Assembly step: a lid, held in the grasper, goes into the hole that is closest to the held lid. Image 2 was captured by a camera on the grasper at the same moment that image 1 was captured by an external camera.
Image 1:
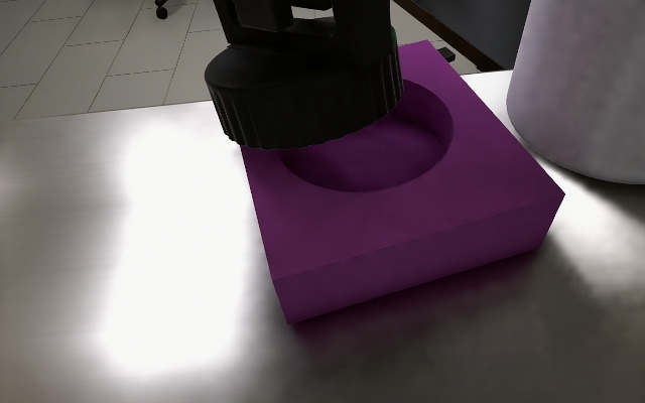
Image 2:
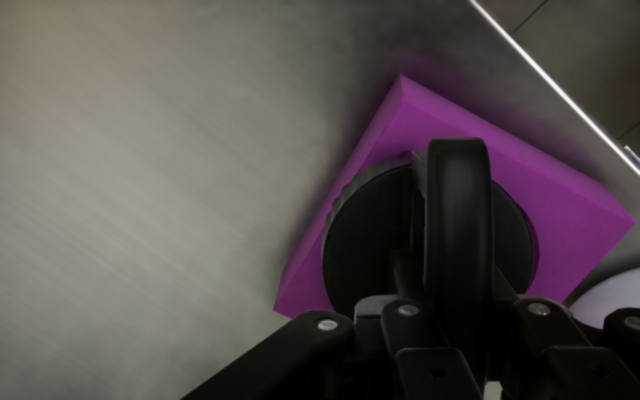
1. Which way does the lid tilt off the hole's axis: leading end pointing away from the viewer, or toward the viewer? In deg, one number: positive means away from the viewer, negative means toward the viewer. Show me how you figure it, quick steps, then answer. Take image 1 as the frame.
If it were straight, the lid would be seen about 54° from end-on
It's seen about 67° from end-on
Its tail end leans 67 - 54 = 13° away from the viewer, so its leading end points toward the viewer
So: -13
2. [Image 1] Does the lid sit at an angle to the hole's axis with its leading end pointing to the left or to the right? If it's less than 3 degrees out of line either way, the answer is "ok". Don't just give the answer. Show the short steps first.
Leading end at (311, 102)
20 mm back along its center line: (298, 50)
If it were straight, that would be at (304, 55)
The difference has a component of 5.7 px to the left
At about 2.87 px/mm, that's 5.7 / 2.87 = 2.0 mm
Its tail end leans asin(2.0 / 20) = 6° that way, so its leading end points to the right
So: Right
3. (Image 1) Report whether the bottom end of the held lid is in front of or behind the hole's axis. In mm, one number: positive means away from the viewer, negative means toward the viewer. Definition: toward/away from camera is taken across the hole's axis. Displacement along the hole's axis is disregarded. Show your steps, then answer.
Image 1: leading end at (311, 102), hole at (361, 125)
Image 2: leading end at (418, 245), hole at (445, 261)
Let g be the gap along the axis, d the offset away from image 1's camera, and s the offset to the right in image 1
s ≈ -18.3 mm
In image 1 it looks 9.5 mm out along the axis: 0.77 g + 0.64 d + 0.04 s = 9.5
In image 2 it looks -7.3 mm out along the axis: 0.56 g - 0.46 d + 0.69 s = -7.3
Solving: g = 11.4 mm, d = 2.3 mm
So: 2.3
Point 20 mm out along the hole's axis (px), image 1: (359, 82)
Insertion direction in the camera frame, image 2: [0.08, -0.45, 0.89]
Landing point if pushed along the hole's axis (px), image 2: (415, 229)
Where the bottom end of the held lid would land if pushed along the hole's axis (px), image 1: (314, 126)
